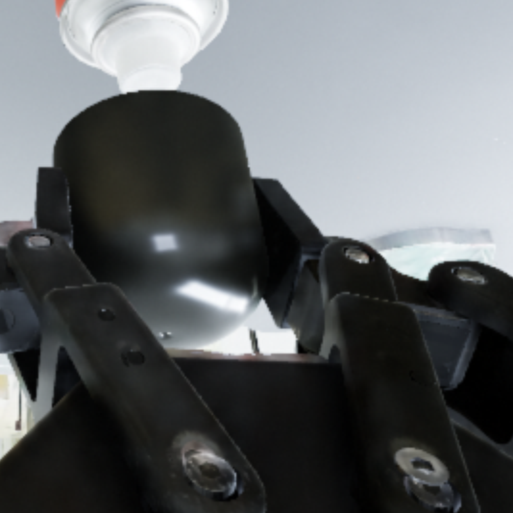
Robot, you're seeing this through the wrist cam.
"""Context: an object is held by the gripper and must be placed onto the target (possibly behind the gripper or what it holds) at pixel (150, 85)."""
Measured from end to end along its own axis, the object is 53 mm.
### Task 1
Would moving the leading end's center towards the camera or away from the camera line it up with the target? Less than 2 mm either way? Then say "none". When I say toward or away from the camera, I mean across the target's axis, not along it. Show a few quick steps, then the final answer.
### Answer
Leading end at [146, 156], target at [150, 85]
Gap along the axis ≈ 21.3 mm
Pushed straight on, it lands at [138, 92]
Its miss has a component of 5.5 px away from the camera
Scale that way ≈ 1.91 px/mm
Offset = 5.5 / 1.91 = 2.9 mm
Answer: Towards
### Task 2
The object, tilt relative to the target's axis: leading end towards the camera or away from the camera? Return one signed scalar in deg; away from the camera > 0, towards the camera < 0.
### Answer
12
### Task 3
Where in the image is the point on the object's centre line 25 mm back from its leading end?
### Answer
[154, 232]
